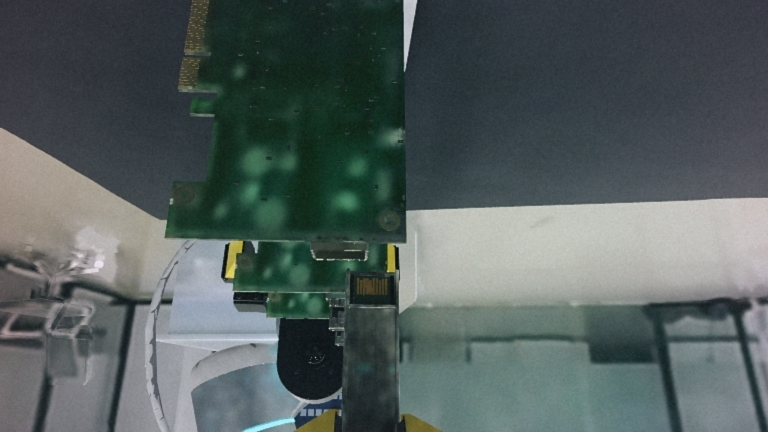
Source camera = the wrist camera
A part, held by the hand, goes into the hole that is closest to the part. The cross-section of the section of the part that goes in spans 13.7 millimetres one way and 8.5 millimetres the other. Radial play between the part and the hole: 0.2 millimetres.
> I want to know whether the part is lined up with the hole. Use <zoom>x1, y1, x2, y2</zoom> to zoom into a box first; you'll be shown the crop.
<zoom>240, 102, 570, 432</zoom>
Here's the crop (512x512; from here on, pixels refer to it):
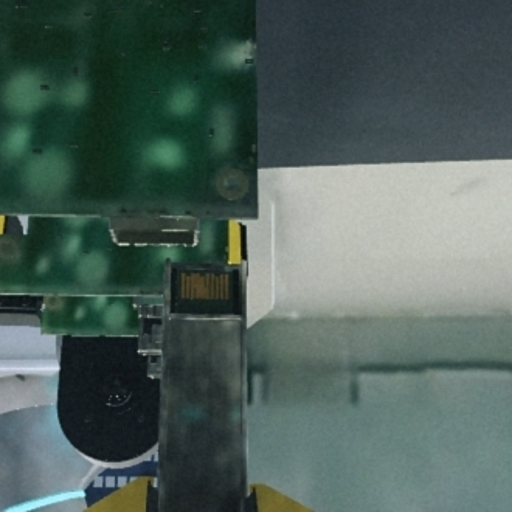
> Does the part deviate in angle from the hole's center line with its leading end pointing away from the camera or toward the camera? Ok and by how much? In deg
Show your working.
If it were straight, the part would be seen about 77° from end-on
It's seen about 77° from end-on
Its rear end leans 77 - 77 = 0°
Final answer: 0 degrees
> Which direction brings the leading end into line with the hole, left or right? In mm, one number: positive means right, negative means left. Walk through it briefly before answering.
Leading end at x=204, y=260, hole at x=155, y=237
Gap along the axis ≈ 5.1 mm
Pushed straight in, it lands at x=205, y=231
Its miss has a component of 49.6 px right
Scale that way ≈ 5.73 px/mm
Offset = 49.6 / 5.73 = 8.7 mm
Final answer: -8.7
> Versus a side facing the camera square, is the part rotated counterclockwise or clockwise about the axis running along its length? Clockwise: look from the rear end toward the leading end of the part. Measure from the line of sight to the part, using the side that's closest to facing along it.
clockwise
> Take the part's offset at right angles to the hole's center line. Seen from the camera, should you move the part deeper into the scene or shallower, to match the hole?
Deeper
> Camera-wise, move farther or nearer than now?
Farther
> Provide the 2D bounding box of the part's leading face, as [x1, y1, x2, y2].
[164, 253, 247, 267]
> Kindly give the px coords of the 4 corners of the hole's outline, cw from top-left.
x=113, y=229, x=195, y=230, x=194, y=244, x=117, y=243
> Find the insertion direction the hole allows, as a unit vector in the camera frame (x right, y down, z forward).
[0.00, -0.94, 0.33]
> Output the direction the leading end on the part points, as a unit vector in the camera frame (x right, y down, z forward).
[0.00, -0.94, 0.34]
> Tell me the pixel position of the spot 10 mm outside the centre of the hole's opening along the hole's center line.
x=153, y=293
